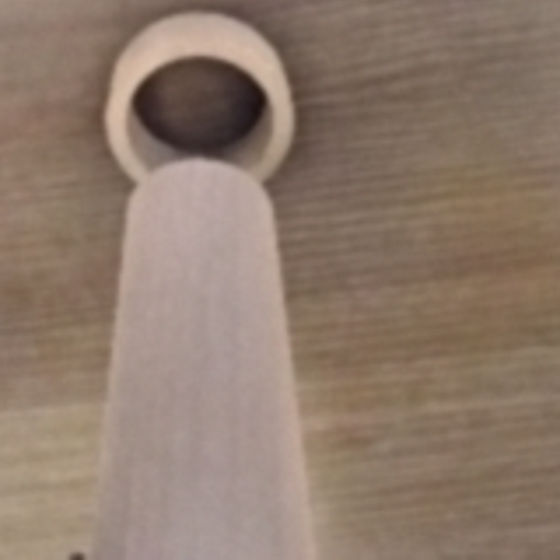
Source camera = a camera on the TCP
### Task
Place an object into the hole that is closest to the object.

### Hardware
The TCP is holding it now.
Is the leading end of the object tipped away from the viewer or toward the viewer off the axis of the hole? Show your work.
If it were straight, the object would be seen about 36° from end-on
It's seen about 43° from end-on
Its rear end leans 43 - 36 = 7° away from the viewer, so its leading end points toward the viewer
=> Toward

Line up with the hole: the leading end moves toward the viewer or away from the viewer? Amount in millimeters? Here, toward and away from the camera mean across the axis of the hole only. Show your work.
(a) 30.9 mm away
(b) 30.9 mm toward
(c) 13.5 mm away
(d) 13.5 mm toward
Leading end at (199, 217), hole at (199, 123)
Gap along the axis ≈ 14.7 mm
Pushed straight in, it lands at (199, 176)
Its miss has a component of 53.3 px away from the viewer
Scale that way ≈ 3.95 px/mm
Offset = 53.3 / 3.95 = 13.5 mm
=> d
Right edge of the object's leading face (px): (272, 217)
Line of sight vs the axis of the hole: 29°
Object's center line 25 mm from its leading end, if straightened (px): (201, 303)
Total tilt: 8°
